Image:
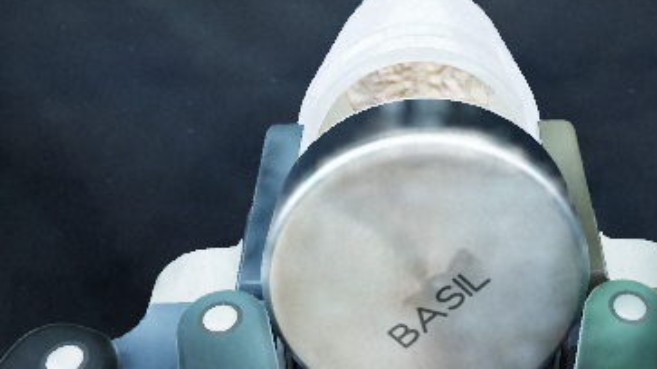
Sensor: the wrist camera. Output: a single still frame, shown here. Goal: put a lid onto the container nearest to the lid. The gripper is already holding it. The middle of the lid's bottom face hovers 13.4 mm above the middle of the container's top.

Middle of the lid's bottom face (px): (425, 234)
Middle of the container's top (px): (420, 166)
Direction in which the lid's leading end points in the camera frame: [-0.06, -0.38, 0.92]
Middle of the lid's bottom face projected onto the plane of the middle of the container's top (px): (424, 203)
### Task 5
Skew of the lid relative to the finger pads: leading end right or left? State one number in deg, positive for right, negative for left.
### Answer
0
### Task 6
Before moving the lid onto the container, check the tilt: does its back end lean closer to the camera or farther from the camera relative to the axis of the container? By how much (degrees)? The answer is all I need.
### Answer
9 degrees farther
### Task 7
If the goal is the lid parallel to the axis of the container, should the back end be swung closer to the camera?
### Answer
Yes
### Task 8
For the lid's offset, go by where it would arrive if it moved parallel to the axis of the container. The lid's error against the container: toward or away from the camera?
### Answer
Away
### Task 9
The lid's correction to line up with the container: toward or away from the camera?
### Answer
Toward
